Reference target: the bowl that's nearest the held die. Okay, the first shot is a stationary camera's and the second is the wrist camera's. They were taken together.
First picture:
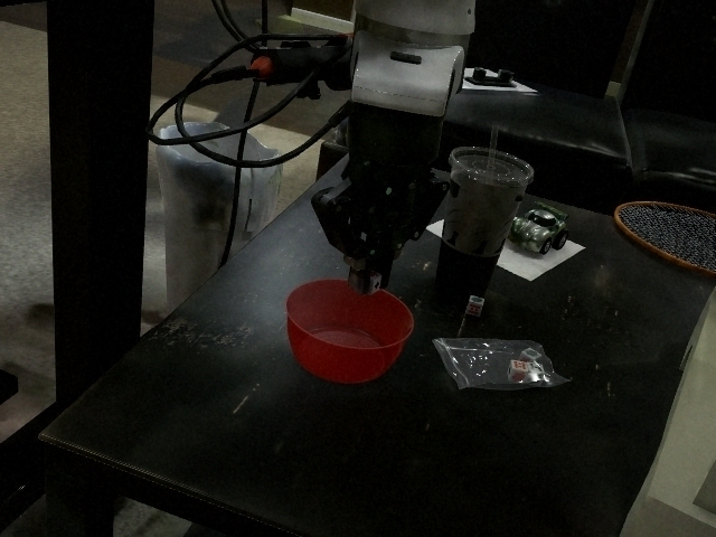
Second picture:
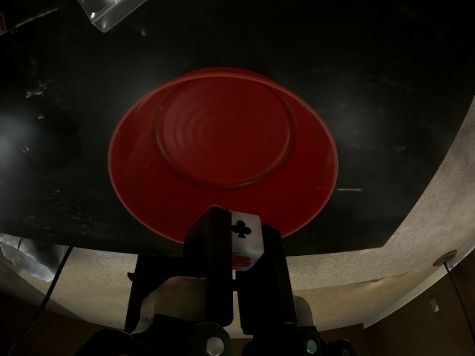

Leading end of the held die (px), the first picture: (367, 289)
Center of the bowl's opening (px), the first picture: (349, 311)
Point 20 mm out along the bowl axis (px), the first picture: (353, 292)
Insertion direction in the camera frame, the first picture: [-0.17, 0.87, 0.46]
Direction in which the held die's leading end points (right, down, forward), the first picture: [-0.17, 0.87, 0.47]
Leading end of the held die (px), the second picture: (233, 223)
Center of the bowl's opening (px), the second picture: (221, 190)
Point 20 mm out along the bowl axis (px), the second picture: (220, 222)
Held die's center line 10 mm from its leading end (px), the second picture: (234, 246)
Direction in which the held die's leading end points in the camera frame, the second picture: [-0.03, -0.68, 0.73]
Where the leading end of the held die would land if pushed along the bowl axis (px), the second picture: (233, 170)
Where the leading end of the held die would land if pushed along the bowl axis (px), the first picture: (361, 318)
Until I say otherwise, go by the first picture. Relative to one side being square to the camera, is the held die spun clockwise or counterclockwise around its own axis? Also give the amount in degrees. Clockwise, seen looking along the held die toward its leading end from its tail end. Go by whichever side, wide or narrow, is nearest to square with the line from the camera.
Unclear from this view: somewhere between 38.0° clockwise and 9.0° clockwise. A closer look or another angle would help.
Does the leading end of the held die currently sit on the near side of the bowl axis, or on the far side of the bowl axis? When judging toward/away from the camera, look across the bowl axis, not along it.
Near side
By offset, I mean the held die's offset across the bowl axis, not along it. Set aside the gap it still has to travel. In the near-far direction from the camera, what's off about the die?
It's too near the camera.
